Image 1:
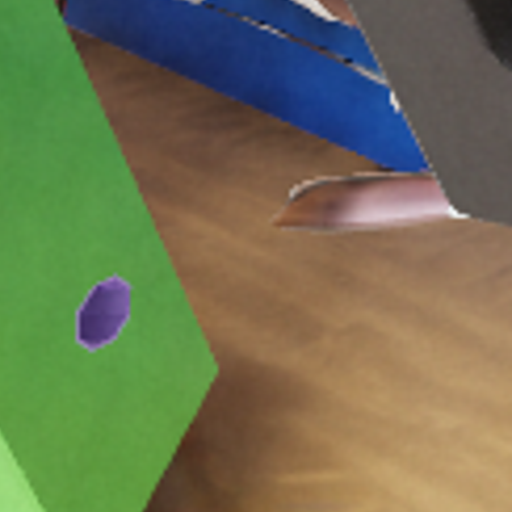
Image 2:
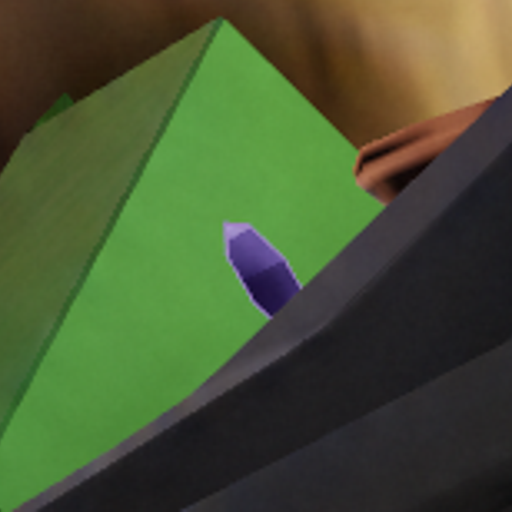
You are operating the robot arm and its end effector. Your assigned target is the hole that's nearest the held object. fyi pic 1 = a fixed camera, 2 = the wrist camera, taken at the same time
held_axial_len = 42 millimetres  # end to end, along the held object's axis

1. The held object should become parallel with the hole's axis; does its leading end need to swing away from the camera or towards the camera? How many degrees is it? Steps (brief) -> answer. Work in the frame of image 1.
If it were straight, the held object would be seen about 63° from end-on
It's seen about 59° from end-on
Its tail end leans 63 - 59 = 4° towards the camera, so its leading end points away from the camera
Final answer: Towards, 4 degrees
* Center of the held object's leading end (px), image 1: (278, 206)
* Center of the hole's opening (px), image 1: (104, 312)
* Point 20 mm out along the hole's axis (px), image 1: (320, 303)
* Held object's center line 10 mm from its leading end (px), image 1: (387, 199)
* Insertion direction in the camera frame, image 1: [-0.96, 0.00, 0.29]
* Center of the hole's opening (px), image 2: (269, 280)
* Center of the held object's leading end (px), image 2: (373, 206)
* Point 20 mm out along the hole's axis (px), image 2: (485, 169)
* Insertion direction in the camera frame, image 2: [-0.77, 0.43, 0.47]
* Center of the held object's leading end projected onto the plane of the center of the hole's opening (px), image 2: (189, 302)
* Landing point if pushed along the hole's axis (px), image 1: (97, 217)
